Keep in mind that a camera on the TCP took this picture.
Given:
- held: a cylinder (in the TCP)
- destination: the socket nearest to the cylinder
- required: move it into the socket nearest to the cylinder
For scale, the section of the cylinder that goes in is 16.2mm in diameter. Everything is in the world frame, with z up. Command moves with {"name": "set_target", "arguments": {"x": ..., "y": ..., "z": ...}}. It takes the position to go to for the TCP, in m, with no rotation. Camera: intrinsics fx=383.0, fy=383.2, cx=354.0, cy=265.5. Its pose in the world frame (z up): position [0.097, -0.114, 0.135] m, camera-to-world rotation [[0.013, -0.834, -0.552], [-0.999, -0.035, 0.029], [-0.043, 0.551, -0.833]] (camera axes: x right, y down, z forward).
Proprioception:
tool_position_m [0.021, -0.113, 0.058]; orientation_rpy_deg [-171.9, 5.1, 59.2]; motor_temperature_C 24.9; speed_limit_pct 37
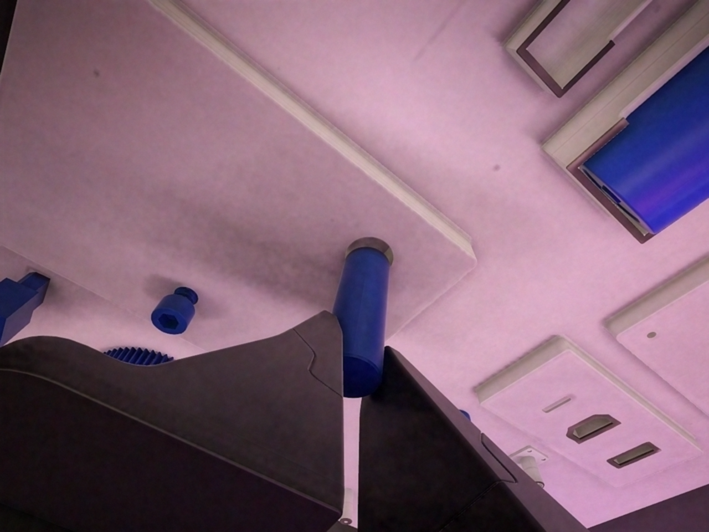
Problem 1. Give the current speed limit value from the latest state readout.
37%
